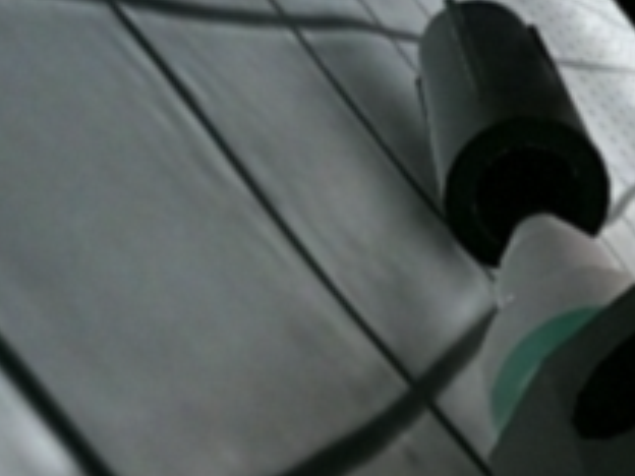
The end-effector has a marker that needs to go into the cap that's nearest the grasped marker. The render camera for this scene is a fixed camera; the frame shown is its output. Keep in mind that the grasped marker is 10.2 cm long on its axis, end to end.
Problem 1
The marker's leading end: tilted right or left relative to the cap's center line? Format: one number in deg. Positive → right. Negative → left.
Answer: 0

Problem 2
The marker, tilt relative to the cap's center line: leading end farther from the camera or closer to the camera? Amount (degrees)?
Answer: farther, 3 degrees

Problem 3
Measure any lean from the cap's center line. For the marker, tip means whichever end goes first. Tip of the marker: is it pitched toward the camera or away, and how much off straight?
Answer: Away, 3°

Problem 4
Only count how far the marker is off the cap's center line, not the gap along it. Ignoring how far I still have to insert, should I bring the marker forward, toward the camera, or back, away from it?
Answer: I should bring it back.

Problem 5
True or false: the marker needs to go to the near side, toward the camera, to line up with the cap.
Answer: False
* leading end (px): (535, 227)
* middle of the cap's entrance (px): (528, 198)
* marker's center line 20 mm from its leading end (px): (568, 320)
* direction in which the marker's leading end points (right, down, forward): [-0.20, -0.48, 0.85]
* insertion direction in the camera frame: [-0.22, -0.53, 0.82]
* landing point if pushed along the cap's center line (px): (523, 193)
